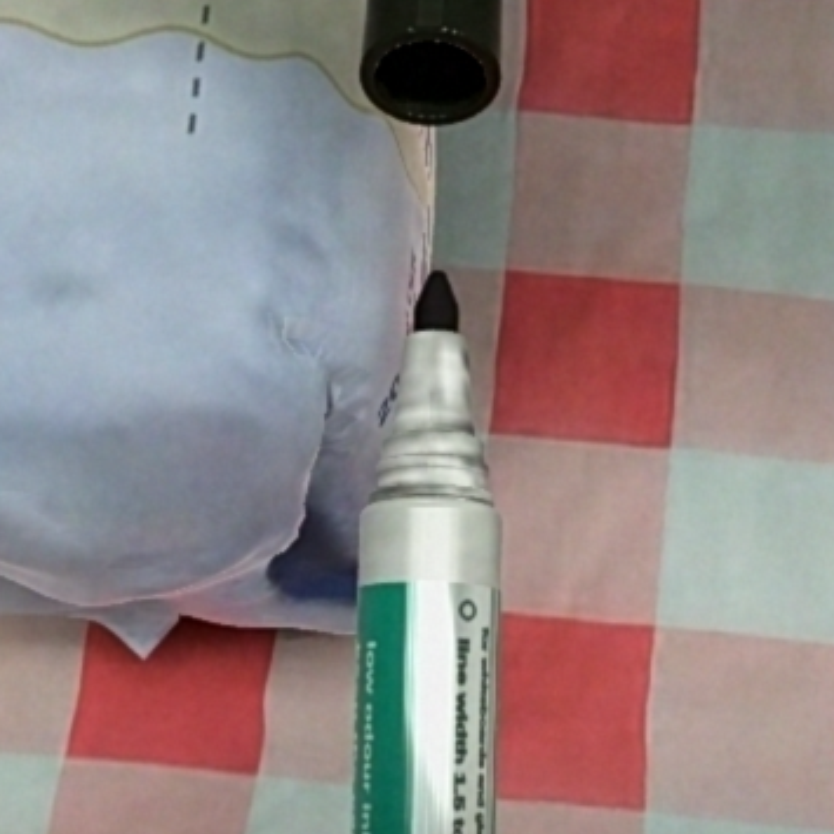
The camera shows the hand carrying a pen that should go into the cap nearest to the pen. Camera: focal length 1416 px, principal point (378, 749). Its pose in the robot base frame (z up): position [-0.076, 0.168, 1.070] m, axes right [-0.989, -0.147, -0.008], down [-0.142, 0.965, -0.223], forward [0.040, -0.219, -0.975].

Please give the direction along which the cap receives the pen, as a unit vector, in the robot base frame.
[0.09, -1.00, 0.00]
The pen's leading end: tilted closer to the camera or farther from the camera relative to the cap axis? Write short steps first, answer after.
If it were straight, the pen would be seen about 59° from end-on
It's seen about 70° from end-on
Its tail end leans 70 - 59 = 11° farther from the camera, so its leading end points closer to the camera
Answer: closer
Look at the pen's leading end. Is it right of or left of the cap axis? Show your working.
Leading end at (437, 272), cap at (430, 81)
Gap along the axis ≈ 23.9 mm
Pushed straight in, it lands at (447, 84)
Its miss has a component of 17.4 px right
Scale that way ≈ 8.74 px/mm
Offset = 17.4 / 8.74 = 2.0 mm
Answer: right
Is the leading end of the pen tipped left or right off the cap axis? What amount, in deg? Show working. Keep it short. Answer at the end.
Leading end at (437, 272)
50 mm back along its center line: (426, 722)
If it were straight, that would be at (415, 708)
The difference has a component of 12.8 px right
At about 9.37 px/mm, that's 12.8 / 9.37 = 1.4 mm
Its tail end leans asin(1.4 / 50) = 2° that way, so its leading end points left
Answer: 2° left
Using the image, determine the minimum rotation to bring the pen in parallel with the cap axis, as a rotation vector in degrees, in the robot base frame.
[12, 1, -2]
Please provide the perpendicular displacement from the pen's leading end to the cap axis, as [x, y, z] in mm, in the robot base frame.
[2.0, 0.2, 0.4]
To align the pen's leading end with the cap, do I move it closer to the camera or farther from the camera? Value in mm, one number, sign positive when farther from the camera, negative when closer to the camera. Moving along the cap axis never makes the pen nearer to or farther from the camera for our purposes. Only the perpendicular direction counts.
-0.4
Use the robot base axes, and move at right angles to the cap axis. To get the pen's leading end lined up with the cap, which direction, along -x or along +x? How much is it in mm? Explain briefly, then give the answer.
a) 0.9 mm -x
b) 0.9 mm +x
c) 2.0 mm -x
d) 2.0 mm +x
Move right ≈ -2.0 mm, along [-1.00, -0.09, 0.00]
Move farther from the camera ≈ -0.4 mm, along [0.00, 0.00, -1.00]
x: -2.0 × -1.0 + -0.4 × 0.0 = 2.0 mm
Answer: d
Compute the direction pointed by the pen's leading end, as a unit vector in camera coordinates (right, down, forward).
[0.03, -1.00, 0.02]
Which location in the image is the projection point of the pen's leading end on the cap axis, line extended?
(419, 269)
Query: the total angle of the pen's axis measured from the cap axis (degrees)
12
